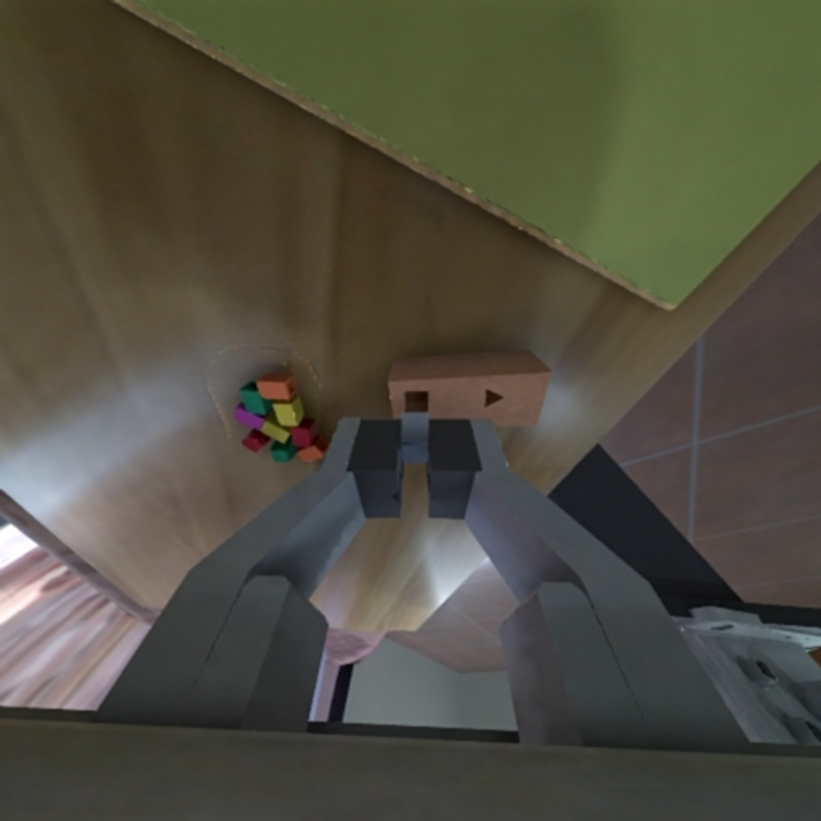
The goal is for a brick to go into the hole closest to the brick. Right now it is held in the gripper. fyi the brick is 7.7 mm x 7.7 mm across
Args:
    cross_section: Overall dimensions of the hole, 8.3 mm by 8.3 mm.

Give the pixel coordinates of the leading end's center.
[415, 422]
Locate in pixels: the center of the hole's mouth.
[415, 402]
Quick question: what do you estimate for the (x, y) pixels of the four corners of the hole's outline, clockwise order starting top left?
[402, 392], [427, 390], [428, 411], [404, 412]
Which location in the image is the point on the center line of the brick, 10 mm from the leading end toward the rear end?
[415, 449]
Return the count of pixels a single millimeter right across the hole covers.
3.0
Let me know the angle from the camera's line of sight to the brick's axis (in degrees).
42 deg
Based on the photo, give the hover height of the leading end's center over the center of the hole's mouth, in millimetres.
14.8 mm
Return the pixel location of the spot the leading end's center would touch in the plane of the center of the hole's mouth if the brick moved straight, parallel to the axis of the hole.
[416, 395]
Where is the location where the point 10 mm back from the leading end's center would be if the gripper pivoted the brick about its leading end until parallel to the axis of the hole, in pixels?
[415, 447]
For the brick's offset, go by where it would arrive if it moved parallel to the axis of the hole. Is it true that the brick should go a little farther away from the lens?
Yes
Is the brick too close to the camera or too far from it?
Too close
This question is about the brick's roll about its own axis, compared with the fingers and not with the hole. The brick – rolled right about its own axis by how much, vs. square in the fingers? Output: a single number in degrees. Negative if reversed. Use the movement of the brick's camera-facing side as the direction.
-1
